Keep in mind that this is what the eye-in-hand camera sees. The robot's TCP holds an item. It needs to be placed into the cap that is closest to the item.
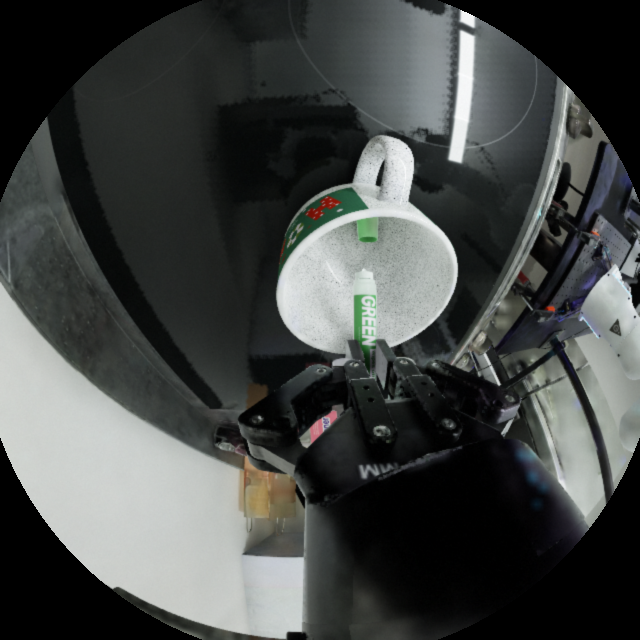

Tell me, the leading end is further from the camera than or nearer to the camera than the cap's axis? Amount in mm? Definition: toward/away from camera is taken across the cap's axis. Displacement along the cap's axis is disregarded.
Hard to tell from this view: somewhere between 11.0 mm nearer and 0.0 mm. A closer look or another angle would help.
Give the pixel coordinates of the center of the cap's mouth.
(368,239)
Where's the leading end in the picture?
(363,268)
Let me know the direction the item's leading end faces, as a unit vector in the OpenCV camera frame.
[0.00, -1.00, 0.02]
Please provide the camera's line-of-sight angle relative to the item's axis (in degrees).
76
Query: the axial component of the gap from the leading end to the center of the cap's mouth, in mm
24.9
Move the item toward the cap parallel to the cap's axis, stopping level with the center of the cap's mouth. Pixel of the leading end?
(363,237)
